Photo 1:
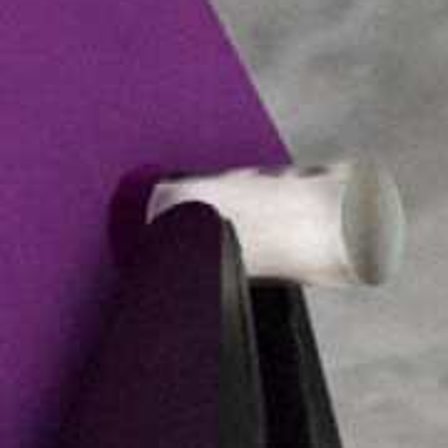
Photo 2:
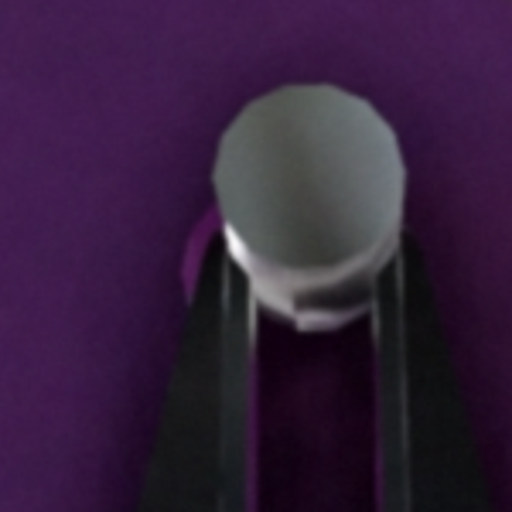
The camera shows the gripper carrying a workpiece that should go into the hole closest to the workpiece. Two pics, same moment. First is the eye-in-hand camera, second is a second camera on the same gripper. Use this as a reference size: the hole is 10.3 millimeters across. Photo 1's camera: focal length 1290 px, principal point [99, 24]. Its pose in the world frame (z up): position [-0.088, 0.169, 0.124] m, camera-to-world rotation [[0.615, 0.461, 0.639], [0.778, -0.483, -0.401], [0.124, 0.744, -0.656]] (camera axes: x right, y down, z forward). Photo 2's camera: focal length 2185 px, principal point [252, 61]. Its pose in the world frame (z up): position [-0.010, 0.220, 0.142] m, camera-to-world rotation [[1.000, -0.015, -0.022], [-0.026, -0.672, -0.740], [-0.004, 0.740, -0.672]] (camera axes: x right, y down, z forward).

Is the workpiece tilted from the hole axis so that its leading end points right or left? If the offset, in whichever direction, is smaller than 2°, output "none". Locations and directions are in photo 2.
none
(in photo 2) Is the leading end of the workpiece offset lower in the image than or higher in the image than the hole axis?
higher
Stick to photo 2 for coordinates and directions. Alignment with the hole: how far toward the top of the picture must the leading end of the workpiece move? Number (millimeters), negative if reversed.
-1
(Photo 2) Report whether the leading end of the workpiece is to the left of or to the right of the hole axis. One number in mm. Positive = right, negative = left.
2
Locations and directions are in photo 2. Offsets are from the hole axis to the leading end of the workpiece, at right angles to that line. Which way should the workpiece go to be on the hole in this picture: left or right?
left
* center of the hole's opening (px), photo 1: [148, 227]
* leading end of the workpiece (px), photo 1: [182, 226]
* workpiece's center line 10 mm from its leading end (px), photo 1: [284, 224]
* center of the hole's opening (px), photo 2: [274, 270]
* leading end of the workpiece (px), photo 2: [314, 248]
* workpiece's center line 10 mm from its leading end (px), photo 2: [311, 210]
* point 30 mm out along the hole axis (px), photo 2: [263, 143]
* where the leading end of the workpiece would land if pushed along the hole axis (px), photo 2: [314, 254]
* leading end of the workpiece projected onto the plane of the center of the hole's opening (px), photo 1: [167, 226]
